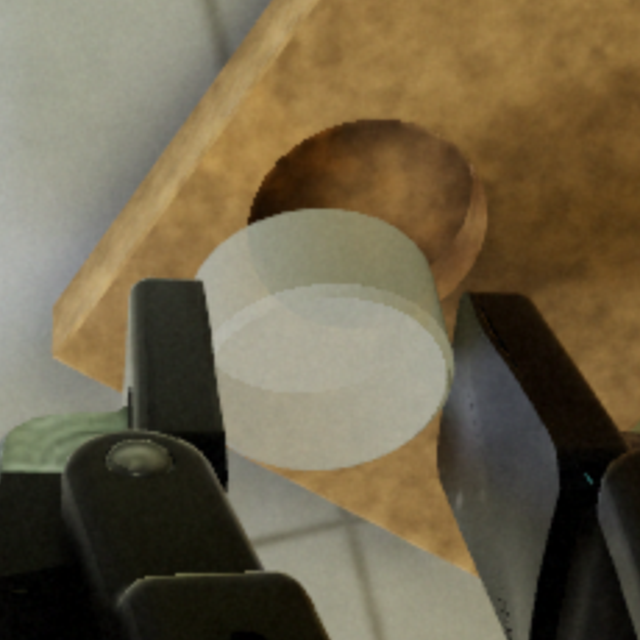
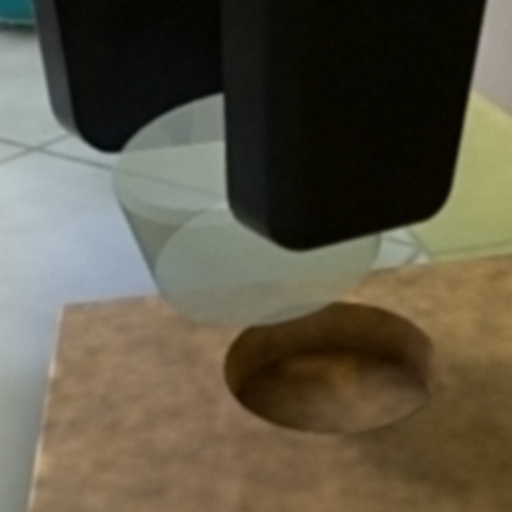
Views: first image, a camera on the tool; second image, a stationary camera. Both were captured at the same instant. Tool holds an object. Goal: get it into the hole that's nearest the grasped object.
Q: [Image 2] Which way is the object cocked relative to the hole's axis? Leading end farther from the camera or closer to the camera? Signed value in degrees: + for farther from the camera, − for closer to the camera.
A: 6

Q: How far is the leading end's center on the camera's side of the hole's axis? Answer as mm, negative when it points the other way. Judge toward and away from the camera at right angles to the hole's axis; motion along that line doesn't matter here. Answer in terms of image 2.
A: -4.6

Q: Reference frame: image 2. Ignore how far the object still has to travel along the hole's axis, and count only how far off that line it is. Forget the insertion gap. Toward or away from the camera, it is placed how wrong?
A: Too far away from the camera

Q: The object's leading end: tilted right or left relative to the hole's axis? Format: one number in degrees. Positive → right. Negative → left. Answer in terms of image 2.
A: 8
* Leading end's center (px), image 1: (310, 305)
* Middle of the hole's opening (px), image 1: (366, 227)
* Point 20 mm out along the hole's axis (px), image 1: (396, 318)
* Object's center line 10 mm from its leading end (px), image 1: (320, 368)
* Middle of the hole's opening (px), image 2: (332, 359)
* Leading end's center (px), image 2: (267, 249)
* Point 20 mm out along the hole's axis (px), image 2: (328, 209)
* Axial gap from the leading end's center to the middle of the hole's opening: 13.2 mm
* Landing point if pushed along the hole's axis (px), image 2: (277, 341)
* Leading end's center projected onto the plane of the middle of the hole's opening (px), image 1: (295, 246)
